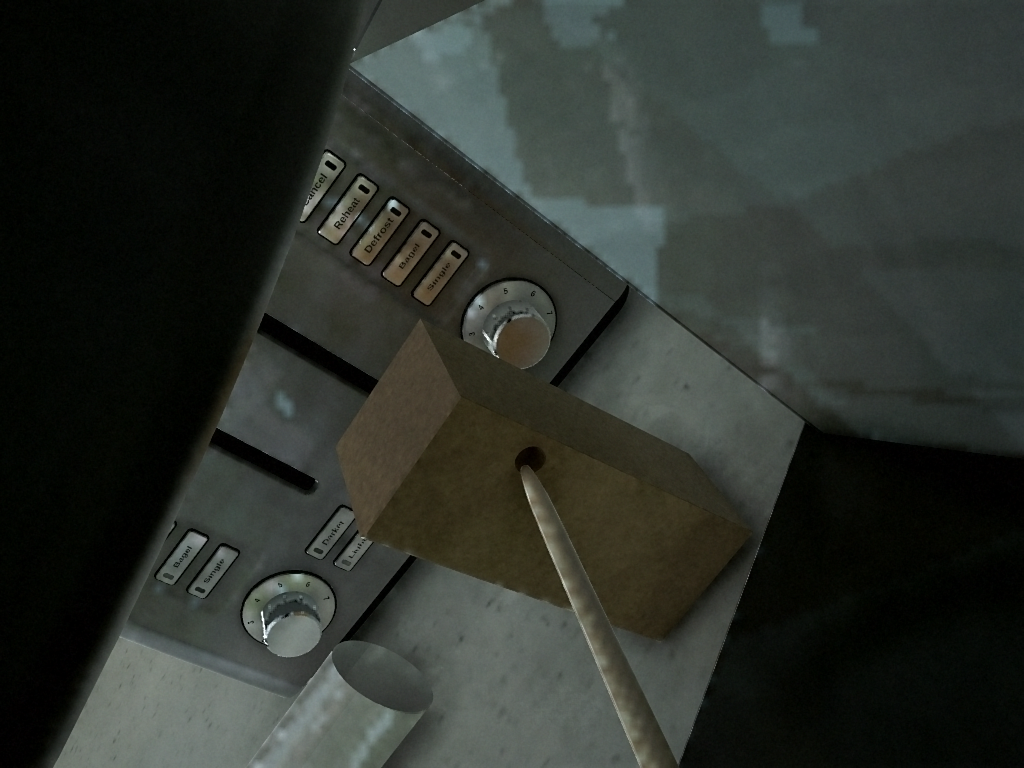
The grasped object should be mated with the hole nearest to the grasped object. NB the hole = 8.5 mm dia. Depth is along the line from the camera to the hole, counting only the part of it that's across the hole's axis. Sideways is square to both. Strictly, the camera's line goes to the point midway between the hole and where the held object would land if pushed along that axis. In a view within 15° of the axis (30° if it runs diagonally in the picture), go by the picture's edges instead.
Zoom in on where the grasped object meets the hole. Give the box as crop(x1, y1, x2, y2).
crop(470, 420, 580, 530)
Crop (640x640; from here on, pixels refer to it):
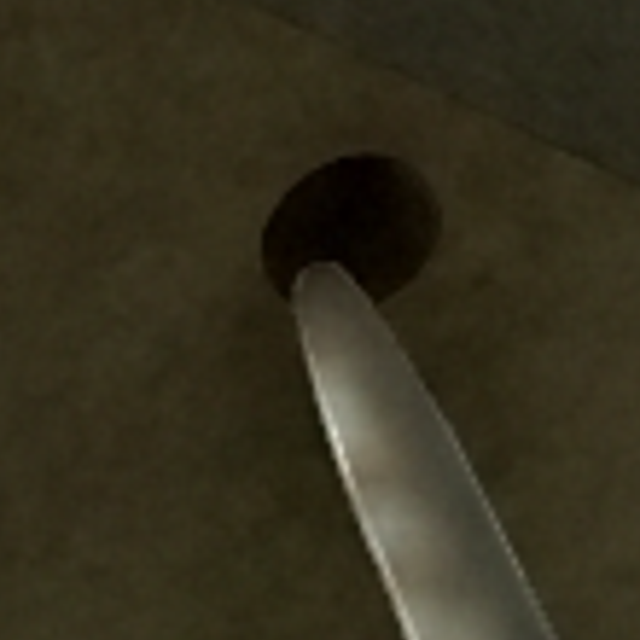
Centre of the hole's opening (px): (351, 234)
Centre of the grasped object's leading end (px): (317, 278)
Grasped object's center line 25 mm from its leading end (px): (464, 605)
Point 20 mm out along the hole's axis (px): (500, 496)
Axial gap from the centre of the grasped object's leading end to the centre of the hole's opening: 1.2 mm
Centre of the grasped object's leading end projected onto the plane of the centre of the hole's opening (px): (308, 263)

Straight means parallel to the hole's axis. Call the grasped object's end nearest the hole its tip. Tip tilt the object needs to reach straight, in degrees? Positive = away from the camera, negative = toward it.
-4°

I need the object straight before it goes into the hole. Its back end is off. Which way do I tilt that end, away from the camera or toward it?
Away from the camera.

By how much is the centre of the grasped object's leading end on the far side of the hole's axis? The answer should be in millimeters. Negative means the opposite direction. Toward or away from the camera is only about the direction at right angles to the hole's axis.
0.2

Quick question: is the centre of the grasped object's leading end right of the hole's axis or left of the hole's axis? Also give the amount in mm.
Left, 2.3 mm

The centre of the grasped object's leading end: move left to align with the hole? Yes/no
No

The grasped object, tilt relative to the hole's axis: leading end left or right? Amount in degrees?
Right, 3 degrees

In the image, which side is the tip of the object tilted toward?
Right
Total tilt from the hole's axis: 5 degrees
